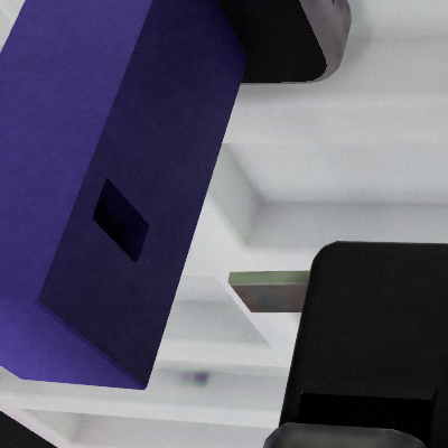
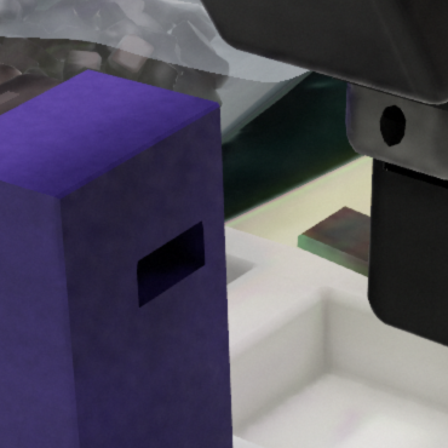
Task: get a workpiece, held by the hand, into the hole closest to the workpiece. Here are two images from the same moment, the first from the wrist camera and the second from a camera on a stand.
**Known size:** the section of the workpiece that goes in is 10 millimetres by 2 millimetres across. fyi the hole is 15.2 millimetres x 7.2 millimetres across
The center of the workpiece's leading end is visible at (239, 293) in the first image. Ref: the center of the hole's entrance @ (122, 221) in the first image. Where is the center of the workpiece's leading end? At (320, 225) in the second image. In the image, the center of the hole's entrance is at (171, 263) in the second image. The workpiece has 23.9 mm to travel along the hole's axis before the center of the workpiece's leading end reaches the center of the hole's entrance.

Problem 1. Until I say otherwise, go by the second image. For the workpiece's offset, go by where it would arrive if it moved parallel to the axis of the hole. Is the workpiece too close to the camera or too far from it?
Too close

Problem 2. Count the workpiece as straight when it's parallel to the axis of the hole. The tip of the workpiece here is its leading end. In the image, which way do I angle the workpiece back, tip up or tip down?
Tip down

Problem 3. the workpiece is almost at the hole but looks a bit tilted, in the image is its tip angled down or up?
its tip is angled up.

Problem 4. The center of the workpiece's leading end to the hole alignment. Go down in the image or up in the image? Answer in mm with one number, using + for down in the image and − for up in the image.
11

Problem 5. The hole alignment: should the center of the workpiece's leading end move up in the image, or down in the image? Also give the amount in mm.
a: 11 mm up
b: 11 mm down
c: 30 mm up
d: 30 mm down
b
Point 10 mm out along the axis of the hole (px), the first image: (179, 224)
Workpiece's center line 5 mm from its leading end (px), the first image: (273, 292)
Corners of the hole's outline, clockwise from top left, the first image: (106, 177), (149, 225), (136, 264), (91, 218)
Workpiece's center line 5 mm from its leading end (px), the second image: (352, 238)
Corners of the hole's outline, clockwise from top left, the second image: (136, 262), (203, 219), (205, 264), (139, 308)
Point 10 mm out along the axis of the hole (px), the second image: (229, 282)
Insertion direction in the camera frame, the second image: [-0.75, -0.26, 0.61]
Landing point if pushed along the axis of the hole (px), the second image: (175, 183)
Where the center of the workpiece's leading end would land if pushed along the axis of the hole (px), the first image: (92, 284)

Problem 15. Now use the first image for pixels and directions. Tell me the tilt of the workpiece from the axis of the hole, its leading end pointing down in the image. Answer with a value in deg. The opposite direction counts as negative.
4
